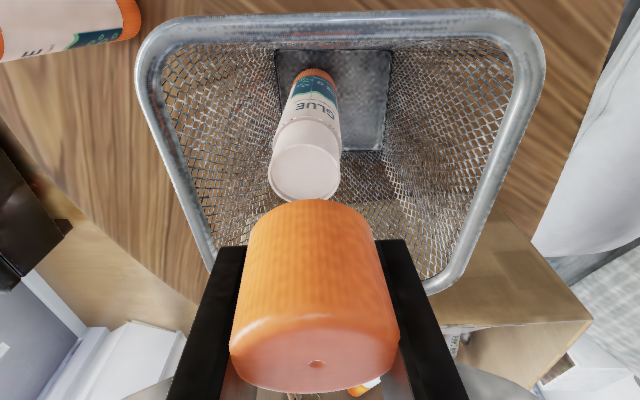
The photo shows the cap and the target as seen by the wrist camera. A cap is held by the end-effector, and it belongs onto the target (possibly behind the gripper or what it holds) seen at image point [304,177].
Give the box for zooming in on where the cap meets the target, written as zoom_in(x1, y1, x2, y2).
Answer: zoom_in(60, 50, 410, 400)
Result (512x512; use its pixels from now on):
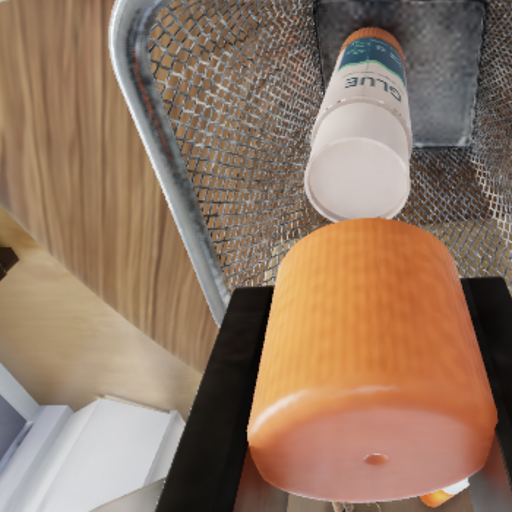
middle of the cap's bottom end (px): (368, 287)
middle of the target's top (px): (357, 186)
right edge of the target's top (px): (410, 190)
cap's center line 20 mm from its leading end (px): (373, 418)
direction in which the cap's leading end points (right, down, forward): [-0.06, -0.61, 0.79]
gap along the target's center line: 32.8 mm
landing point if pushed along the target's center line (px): (373, 178)
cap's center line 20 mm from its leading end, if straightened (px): (361, 417)
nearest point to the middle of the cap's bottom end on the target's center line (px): (344, 296)

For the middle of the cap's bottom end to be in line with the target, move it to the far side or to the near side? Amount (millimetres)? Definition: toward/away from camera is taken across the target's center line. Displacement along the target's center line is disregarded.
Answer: far side, 2.3 mm

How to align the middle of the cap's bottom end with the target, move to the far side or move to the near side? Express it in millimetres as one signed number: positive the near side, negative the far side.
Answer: -2.3

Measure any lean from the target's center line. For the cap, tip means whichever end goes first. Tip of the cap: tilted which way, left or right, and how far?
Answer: 4° to the left

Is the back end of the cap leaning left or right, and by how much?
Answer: Right, 4°

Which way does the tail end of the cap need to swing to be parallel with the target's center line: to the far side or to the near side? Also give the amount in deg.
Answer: near side, 1 degree
